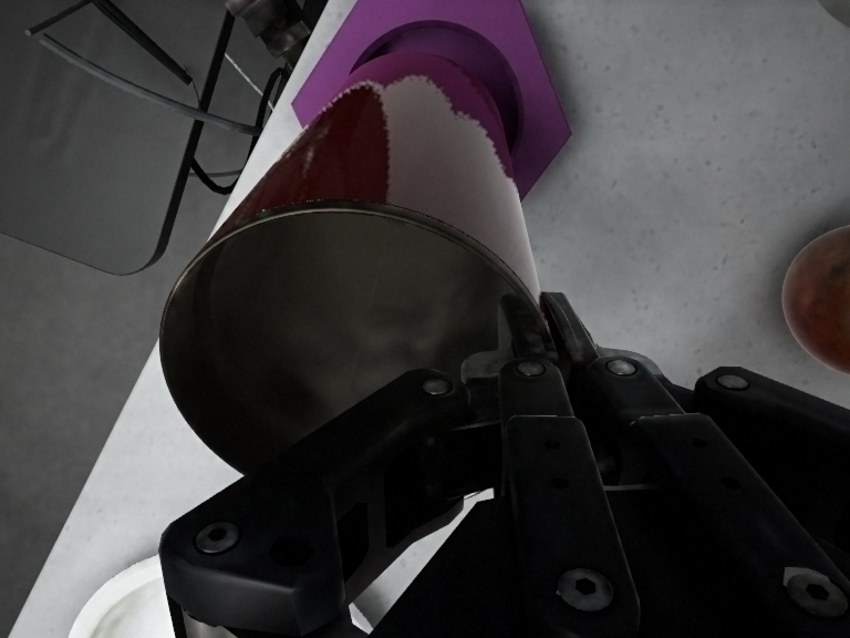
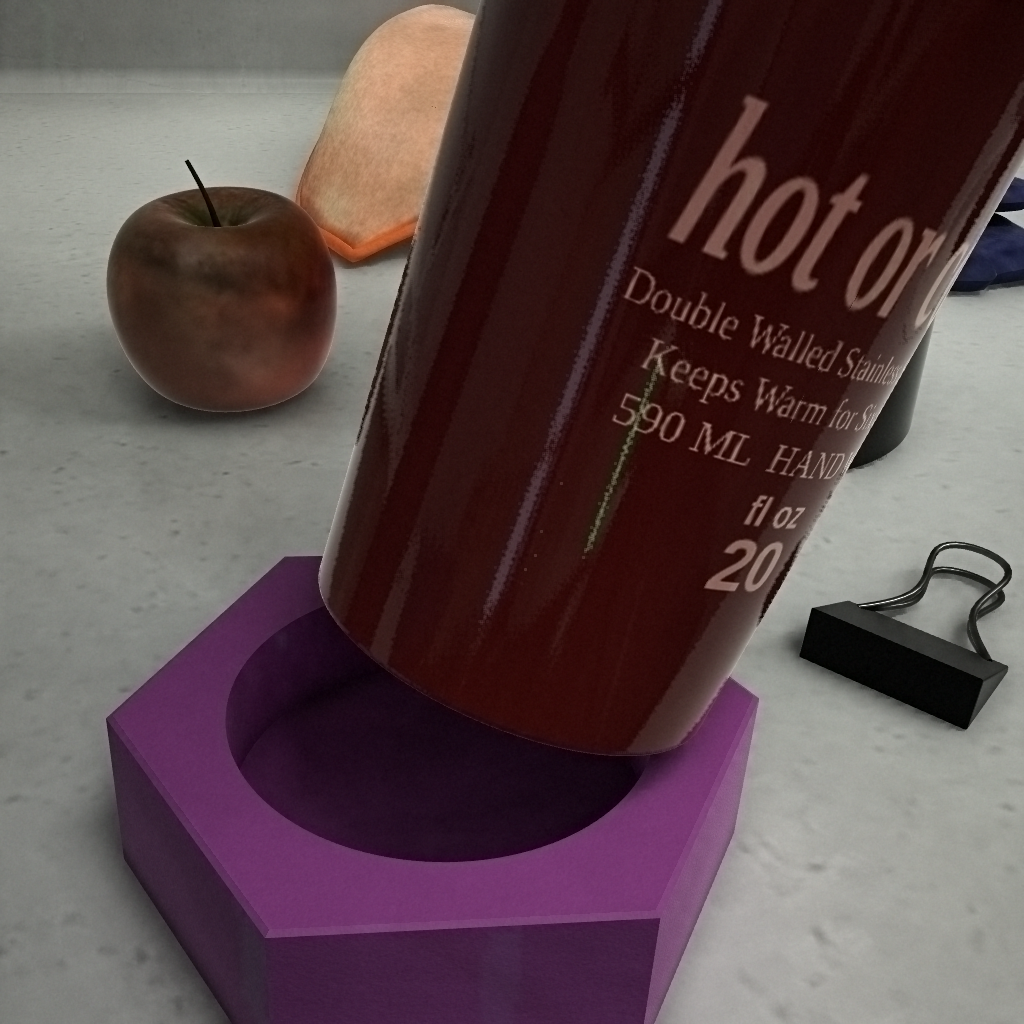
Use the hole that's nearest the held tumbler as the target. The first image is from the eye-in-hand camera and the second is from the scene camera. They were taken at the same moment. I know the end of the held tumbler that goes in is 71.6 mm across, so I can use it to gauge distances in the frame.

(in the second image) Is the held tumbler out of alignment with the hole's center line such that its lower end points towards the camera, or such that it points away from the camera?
Towards
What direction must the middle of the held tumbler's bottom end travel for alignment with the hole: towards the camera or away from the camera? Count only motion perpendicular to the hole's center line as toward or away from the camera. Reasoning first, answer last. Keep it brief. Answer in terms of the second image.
Lower end at [511, 640], hole at [442, 705]
Gap along the axis ≈ 13.5 mm
Pushed straight in, it lands at [507, 703]
Its miss has a component of 5.1 px away from the camera
Scale that way ≈ 3.66 px/mm
Offset = 5.1 / 3.66 = 1.4 mm
So: Towards
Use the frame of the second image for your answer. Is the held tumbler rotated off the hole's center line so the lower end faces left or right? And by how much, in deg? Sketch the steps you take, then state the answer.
Lower end at [511, 640]
50 mm back along its center line: [624, 370]
If it were straight, that would be at [529, 372]
The difference has a component of 99.3 px right
At about 6.47 px/mm, that's 99.3 / 6.47 = 15.3 mm
Its top leans asin(15.3 / 50) = 18° that way, so its lower end points left
So: Left, 18°
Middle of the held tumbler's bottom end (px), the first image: [414, 143]
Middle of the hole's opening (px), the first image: [431, 119]
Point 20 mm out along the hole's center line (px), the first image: [431, 117]
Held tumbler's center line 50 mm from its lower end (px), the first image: [400, 201]
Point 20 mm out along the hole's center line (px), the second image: [445, 611]
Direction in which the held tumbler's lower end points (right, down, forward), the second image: [-0.36, 0.88, 0.30]
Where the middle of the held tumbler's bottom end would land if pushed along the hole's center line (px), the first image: [415, 142]
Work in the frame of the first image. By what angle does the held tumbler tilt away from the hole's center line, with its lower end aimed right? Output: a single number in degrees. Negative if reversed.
+3
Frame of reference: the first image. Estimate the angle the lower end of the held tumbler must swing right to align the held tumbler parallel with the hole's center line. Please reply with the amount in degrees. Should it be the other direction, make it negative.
-3
